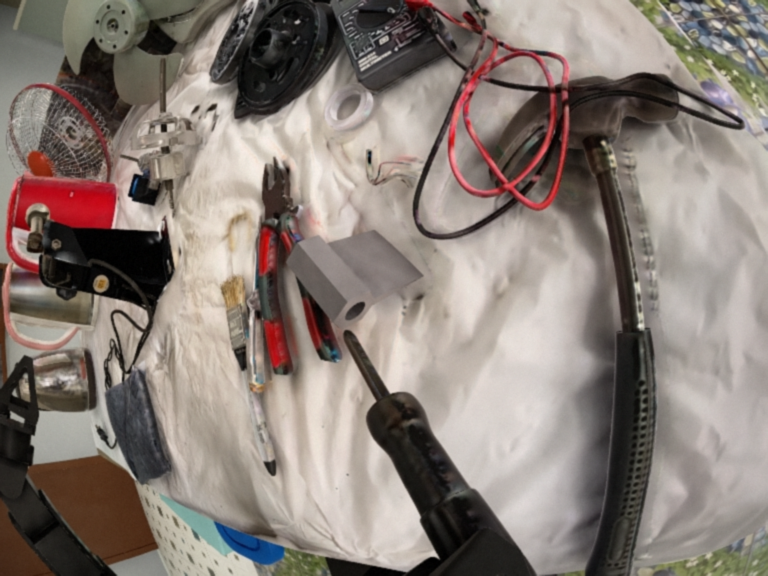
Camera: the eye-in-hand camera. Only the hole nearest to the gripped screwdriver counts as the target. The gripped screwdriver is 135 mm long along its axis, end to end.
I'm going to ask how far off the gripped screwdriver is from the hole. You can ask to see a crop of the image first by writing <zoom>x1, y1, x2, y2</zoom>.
<zoom>290, 290, 390, 390</zoom>
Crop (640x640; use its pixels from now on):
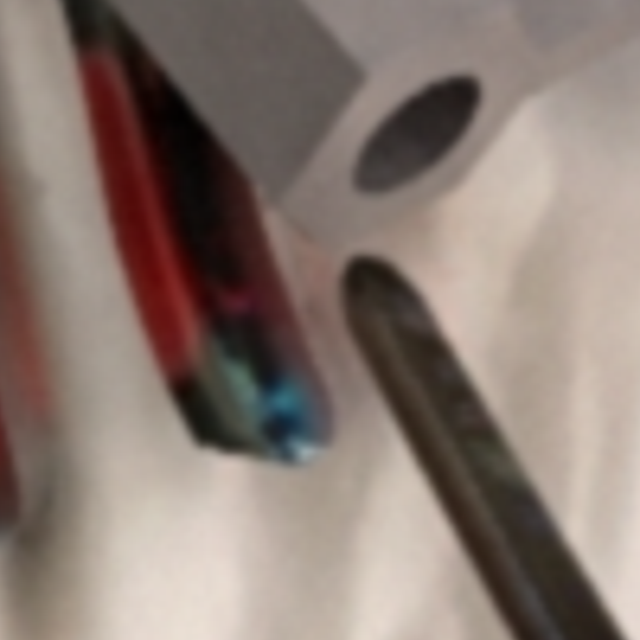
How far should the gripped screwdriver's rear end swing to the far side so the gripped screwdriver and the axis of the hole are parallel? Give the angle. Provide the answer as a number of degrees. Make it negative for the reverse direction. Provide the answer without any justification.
27
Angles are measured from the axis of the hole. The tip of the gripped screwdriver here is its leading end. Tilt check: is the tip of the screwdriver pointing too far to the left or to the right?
right
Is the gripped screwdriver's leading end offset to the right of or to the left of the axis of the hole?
left
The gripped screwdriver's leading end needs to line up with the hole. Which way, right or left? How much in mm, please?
right, 9.5 mm
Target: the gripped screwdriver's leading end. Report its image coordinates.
(356, 261)
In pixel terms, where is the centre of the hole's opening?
(417, 136)
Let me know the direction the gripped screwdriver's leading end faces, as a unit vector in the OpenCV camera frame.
[-0.40, -0.49, 0.78]
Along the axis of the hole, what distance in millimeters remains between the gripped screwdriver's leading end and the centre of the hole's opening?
5.1 mm
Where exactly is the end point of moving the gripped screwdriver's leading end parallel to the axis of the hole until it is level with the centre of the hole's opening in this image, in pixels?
(316, 212)
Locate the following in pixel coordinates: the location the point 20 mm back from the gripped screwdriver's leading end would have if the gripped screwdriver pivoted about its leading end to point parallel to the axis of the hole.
(524, 462)
